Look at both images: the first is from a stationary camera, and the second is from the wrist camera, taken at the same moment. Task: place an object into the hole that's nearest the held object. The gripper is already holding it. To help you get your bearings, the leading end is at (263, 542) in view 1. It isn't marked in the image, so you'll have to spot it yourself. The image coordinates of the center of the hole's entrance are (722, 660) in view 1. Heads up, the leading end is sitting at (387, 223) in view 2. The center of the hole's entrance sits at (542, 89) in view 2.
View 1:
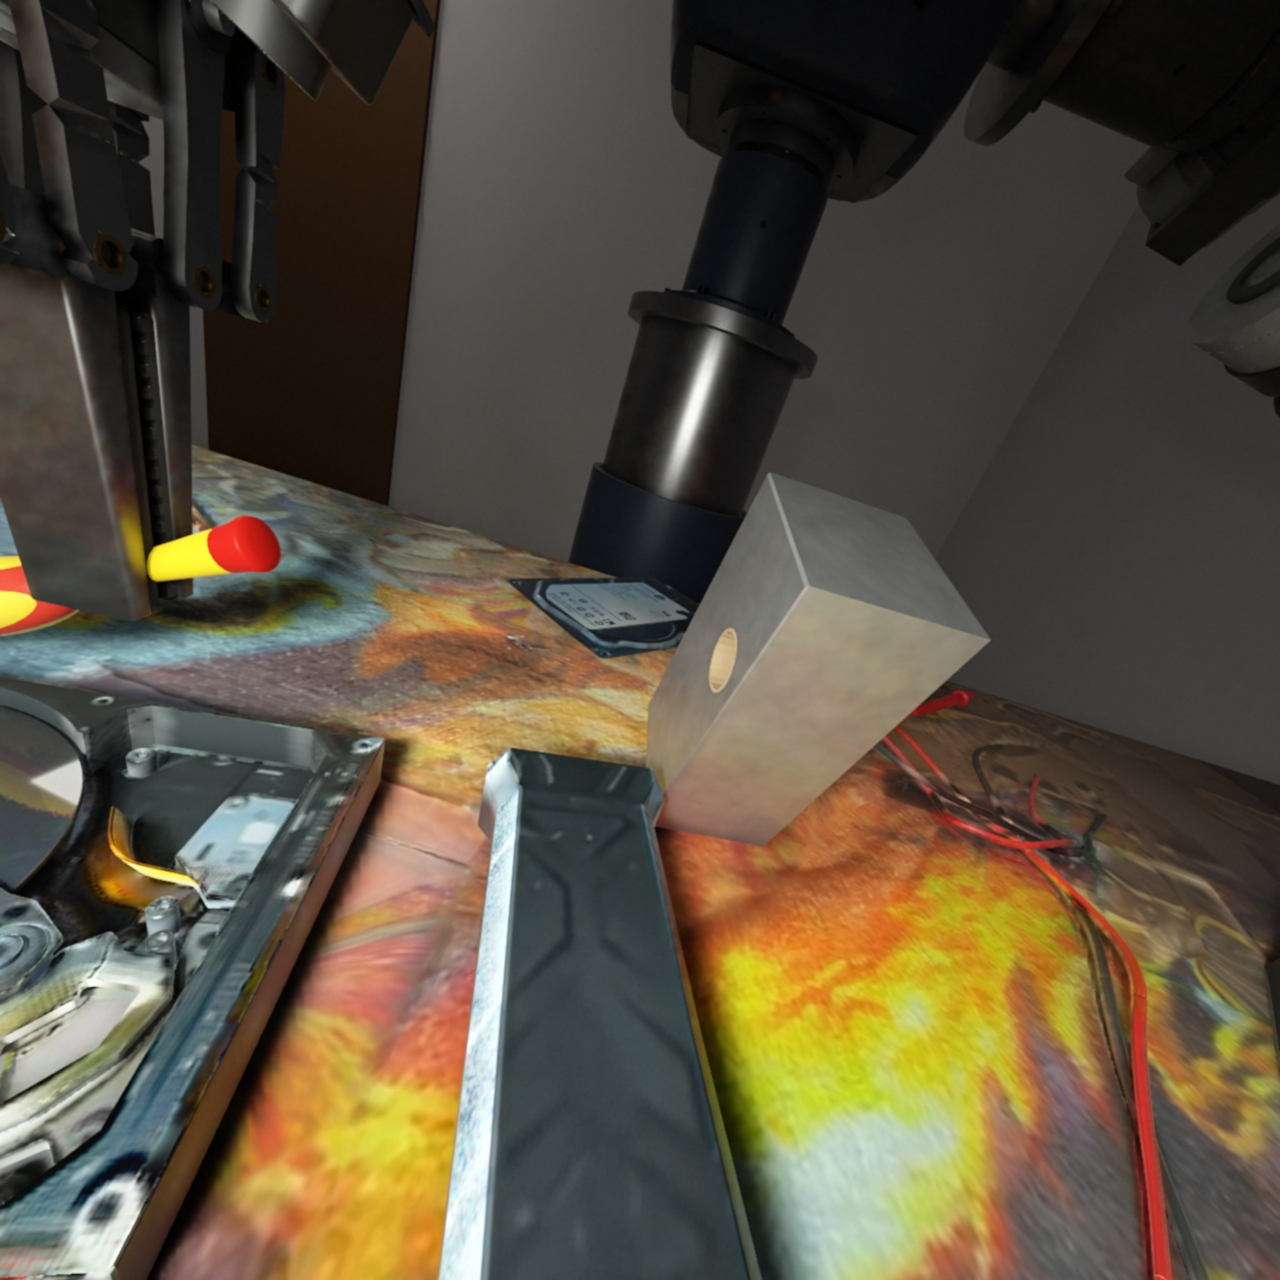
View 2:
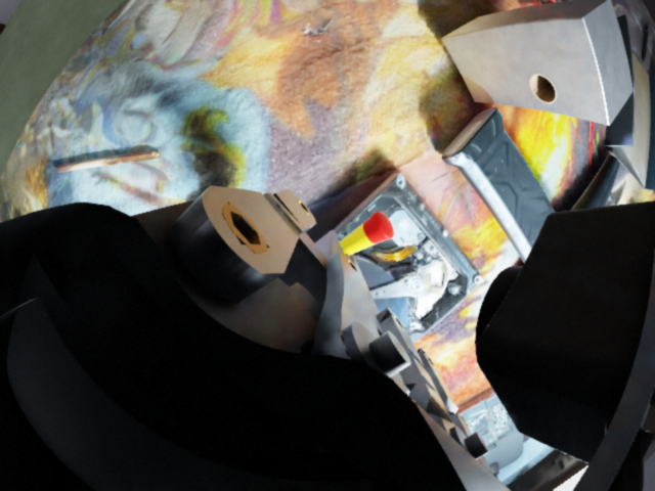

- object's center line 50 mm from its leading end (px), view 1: (62, 583)
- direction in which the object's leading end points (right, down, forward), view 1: [0.98, -0.19, -0.03]
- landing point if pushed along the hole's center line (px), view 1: (722, 660)
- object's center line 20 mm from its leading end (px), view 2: (352, 243)
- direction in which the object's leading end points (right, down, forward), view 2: [0.69, -0.44, -0.57]
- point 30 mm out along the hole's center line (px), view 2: (514, 114)

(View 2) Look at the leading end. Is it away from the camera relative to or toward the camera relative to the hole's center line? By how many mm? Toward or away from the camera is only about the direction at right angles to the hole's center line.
away, 0.1 mm

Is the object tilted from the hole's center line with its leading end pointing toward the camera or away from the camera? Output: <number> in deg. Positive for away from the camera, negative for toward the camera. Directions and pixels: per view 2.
-27.0

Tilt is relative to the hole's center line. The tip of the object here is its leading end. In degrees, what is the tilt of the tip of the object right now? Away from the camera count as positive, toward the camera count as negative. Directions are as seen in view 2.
-27.0°
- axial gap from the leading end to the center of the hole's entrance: 116.3 mm
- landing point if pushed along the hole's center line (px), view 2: (543, 89)
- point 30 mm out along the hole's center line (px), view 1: (618, 633)
